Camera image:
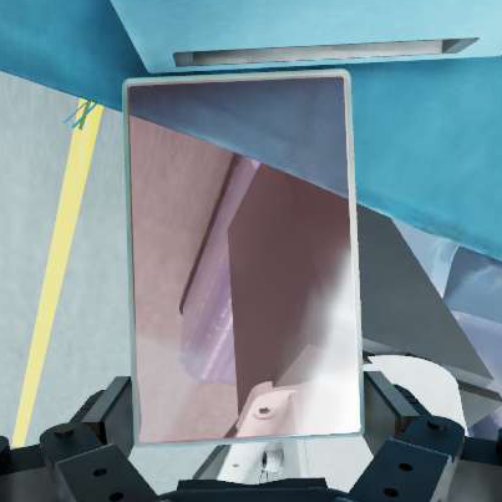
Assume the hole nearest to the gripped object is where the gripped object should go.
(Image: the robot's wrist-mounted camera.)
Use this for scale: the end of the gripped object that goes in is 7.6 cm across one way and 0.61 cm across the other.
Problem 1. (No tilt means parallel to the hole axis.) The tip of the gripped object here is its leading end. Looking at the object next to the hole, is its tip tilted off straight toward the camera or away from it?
Its tip is tilted off away from the camera.

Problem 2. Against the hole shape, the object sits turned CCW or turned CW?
CCW

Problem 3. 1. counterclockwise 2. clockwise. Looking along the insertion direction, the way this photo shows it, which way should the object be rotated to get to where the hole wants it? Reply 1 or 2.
2

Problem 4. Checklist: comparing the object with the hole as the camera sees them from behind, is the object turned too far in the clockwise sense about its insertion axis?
No

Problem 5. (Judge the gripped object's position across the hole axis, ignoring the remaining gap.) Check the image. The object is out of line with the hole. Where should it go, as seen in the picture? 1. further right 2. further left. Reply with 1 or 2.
1

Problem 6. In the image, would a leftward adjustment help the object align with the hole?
No

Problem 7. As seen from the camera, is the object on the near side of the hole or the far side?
far

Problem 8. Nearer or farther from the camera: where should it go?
nearer
